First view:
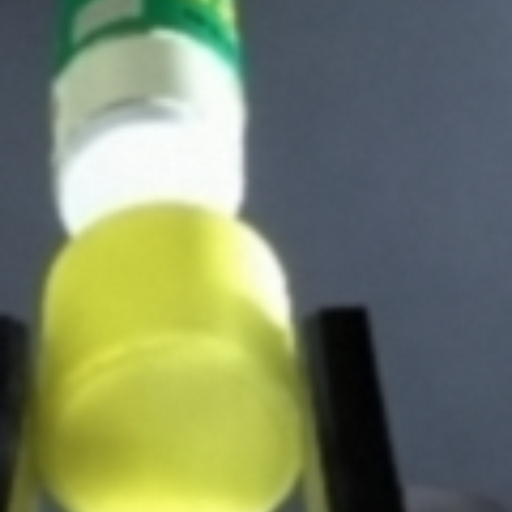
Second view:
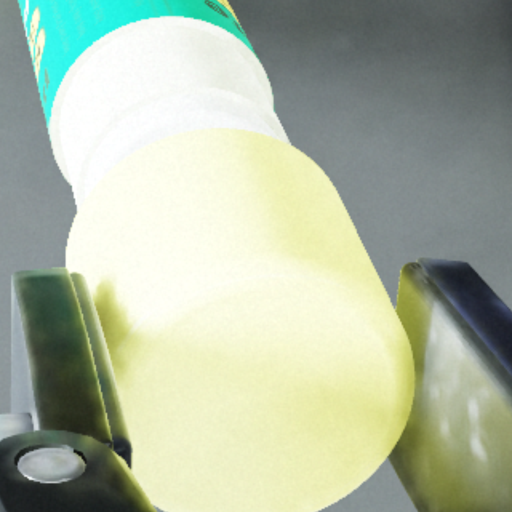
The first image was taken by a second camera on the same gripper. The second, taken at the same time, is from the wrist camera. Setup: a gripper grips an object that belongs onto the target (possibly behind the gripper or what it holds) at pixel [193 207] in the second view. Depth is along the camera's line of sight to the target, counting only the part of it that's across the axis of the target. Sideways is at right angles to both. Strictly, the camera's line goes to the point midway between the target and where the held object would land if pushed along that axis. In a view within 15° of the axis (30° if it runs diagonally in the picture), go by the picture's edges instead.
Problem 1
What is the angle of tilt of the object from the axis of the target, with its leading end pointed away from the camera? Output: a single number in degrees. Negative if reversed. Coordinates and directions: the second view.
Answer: -1
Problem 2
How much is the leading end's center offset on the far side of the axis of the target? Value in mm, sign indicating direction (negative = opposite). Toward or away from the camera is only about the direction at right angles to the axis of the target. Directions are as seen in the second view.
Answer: -4
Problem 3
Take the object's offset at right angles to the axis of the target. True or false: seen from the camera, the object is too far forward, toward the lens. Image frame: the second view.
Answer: True
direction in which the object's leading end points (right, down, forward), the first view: [0.00, -0.51, 0.86]
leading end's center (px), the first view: [165, 305]
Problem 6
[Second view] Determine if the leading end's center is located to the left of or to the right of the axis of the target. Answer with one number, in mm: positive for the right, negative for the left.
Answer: -1
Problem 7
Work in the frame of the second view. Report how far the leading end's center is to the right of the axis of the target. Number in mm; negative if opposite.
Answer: -1
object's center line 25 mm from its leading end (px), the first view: [169, 428]
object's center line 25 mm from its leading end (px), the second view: [249, 382]
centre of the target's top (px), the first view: [147, 201]
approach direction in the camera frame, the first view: [0.01, -0.52, 0.86]
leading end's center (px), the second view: [206, 255]
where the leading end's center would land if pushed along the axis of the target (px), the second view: [178, 178]
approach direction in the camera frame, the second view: [-0.04, -0.48, 0.87]
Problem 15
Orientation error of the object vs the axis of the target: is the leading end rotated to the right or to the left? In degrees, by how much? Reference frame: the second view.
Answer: right, 1°
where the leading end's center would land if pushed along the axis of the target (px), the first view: [164, 225]
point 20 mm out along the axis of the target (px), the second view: [224, 290]
